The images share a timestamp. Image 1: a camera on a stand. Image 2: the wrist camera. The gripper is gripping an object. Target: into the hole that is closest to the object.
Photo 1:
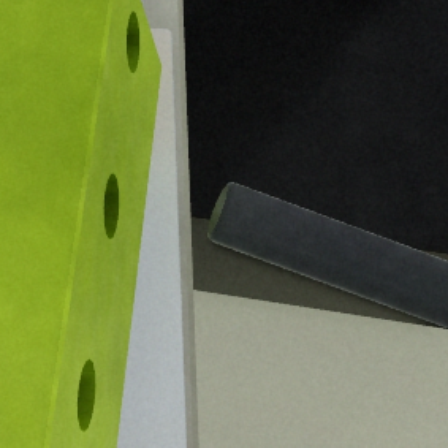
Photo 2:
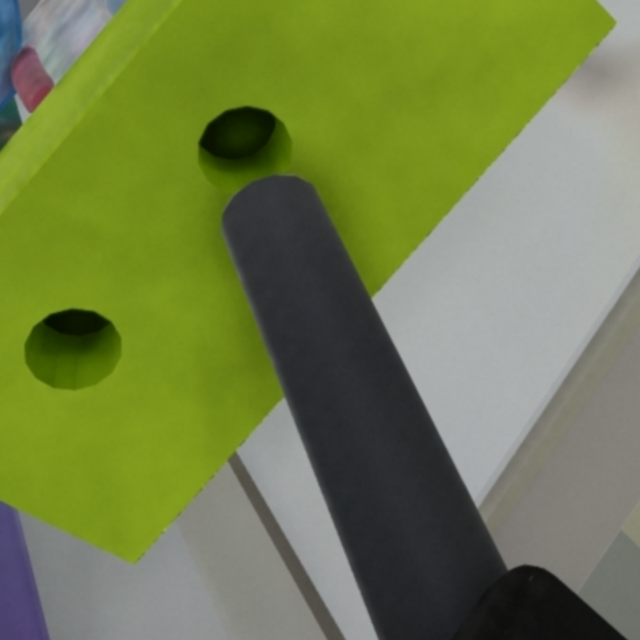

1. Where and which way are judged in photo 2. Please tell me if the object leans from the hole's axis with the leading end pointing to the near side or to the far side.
Near side

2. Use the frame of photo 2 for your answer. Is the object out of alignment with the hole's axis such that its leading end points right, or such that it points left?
Left

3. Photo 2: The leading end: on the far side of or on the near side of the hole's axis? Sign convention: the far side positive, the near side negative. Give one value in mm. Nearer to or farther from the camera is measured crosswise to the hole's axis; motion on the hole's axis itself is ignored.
0.1
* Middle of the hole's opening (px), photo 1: [111, 206]
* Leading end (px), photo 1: [217, 210]
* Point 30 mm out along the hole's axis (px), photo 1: [320, 214]
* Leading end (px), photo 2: [268, 207]
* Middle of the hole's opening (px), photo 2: [245, 151]
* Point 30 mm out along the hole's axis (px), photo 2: [293, 280]
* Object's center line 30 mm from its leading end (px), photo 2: [404, 512]
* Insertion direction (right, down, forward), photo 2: [-0.27, -0.32, 0.91]
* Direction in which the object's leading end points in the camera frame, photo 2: [-0.40, -0.65, 0.65]
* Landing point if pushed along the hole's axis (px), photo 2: [247, 151]
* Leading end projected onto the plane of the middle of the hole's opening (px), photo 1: [111, 205]
